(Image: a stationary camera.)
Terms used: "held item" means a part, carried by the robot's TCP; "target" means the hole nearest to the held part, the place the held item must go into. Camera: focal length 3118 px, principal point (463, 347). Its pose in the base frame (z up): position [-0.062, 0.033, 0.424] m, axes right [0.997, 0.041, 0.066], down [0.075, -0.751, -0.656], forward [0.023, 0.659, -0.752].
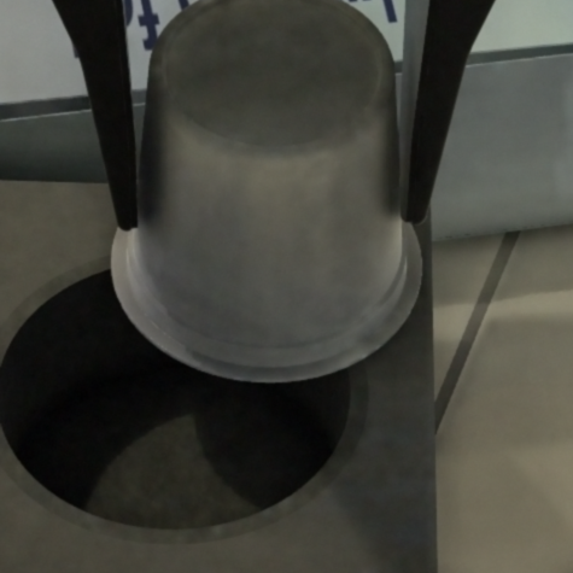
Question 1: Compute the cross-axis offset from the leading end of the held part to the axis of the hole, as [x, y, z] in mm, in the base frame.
[-12.5, -28.3, 0.0]
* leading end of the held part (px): (267, 263)
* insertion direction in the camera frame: [-0.07, 0.66, 0.75]
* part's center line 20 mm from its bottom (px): (269, 180)
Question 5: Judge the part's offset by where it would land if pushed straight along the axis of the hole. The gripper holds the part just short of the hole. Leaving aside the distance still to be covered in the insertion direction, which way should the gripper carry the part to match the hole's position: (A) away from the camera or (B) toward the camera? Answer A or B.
B
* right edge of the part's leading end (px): (422, 265)
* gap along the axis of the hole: 0.6 mm
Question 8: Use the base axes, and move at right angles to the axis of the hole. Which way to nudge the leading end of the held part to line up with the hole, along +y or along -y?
-y
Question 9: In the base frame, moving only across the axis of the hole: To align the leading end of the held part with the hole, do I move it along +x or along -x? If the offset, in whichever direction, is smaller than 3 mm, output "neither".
-x
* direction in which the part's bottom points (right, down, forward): [-0.07, 0.64, 0.76]
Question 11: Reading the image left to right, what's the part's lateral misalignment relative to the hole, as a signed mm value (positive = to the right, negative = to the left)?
+14.8 mm
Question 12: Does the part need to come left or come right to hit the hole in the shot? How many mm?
Left, 14.8 mm
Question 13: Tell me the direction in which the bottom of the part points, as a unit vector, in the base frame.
[0.00, 0.02, -1.00]
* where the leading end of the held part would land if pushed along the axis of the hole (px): (267, 265)
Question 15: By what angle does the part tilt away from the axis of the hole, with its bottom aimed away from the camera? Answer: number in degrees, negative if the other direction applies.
1
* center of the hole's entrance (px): (174, 389)
